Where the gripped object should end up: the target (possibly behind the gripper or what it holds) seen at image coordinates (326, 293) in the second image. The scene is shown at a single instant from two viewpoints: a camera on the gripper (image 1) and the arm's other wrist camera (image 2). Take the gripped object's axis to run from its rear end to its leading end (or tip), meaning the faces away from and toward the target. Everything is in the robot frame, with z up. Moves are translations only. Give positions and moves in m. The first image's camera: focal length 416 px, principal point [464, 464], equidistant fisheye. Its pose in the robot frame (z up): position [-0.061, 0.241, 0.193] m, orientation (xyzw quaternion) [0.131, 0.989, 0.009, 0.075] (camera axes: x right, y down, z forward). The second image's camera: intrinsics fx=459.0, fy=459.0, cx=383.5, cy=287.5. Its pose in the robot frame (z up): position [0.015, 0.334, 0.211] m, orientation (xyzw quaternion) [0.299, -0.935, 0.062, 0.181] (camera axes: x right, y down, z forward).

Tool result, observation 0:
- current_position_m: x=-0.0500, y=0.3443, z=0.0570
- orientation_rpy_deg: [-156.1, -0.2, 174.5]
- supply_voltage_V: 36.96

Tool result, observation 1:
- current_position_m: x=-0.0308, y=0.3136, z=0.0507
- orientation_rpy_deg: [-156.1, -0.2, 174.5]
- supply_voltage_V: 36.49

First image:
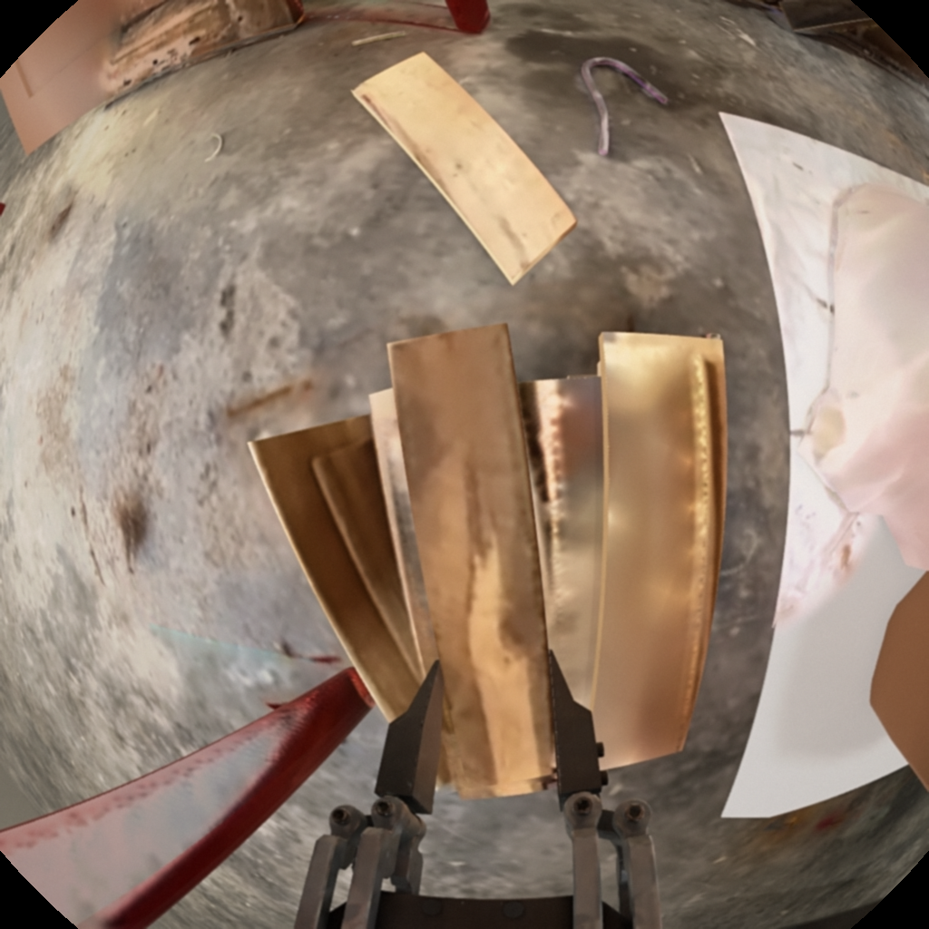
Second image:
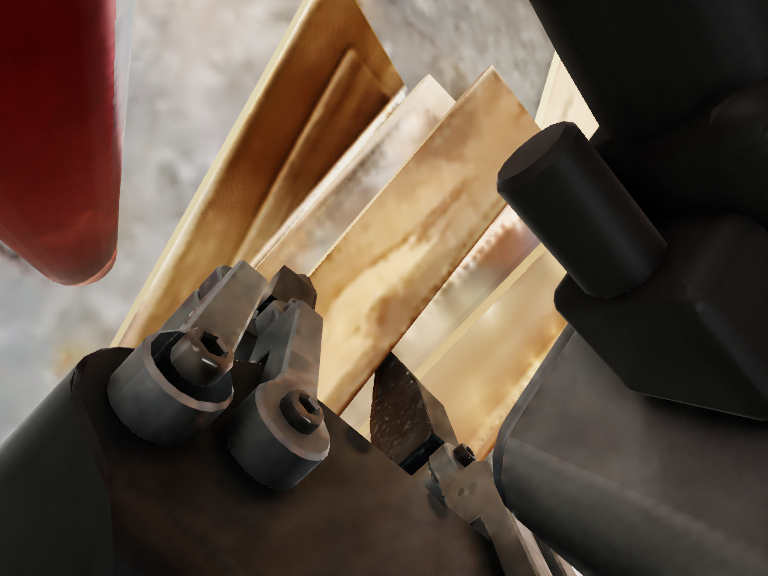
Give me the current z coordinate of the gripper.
0.0507
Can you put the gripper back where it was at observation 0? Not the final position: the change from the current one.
x=-0.0192, y=0.0307, z=0.0063
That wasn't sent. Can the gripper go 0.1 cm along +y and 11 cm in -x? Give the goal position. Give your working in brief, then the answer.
Now at x=-0.0308, y=0.3136, z=0.0507
Move by x=-0.1100, y=0.0010, z=0.0000
x: -0.0308 - 0.1100 = -0.1408
y: 0.3136 + 0.0010 = 0.3146
z: 0.0507 + 0.0000 = 0.0507
Answer: x=-0.1408, y=0.3146, z=0.0507
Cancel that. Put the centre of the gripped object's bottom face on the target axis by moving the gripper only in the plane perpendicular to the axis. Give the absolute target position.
x=-0.0188, y=0.3343, z=0.0507
